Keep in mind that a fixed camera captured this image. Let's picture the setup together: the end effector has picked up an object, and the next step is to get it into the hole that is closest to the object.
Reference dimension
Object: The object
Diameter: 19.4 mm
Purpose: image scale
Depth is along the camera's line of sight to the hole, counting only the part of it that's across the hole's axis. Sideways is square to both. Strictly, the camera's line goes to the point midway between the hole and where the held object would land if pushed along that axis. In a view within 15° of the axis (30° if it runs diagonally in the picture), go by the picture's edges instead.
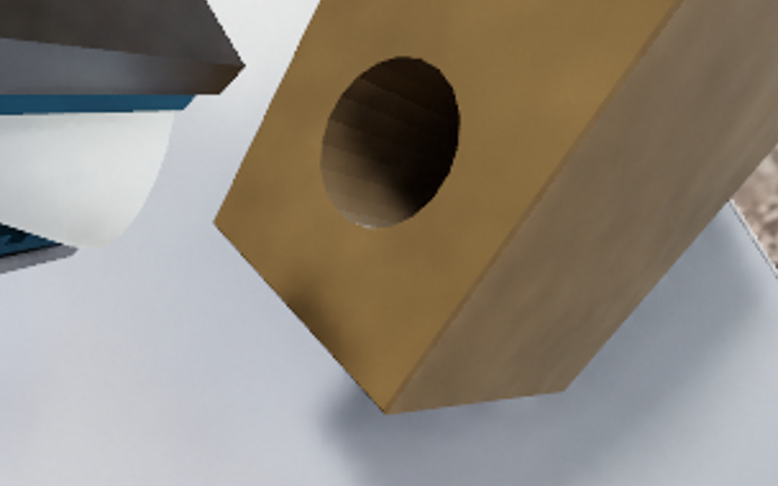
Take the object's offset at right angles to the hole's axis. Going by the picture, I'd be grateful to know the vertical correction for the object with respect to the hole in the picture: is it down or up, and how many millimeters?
Up, 9 mm
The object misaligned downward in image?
Yes
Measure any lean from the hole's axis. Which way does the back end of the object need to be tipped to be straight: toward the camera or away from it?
The back end needs to be tipped toward the camera.
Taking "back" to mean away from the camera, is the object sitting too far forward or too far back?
too far back
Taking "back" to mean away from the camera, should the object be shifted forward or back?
forward
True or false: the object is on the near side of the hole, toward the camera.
False
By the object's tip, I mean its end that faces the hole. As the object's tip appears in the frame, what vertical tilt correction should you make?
Tip tilted up
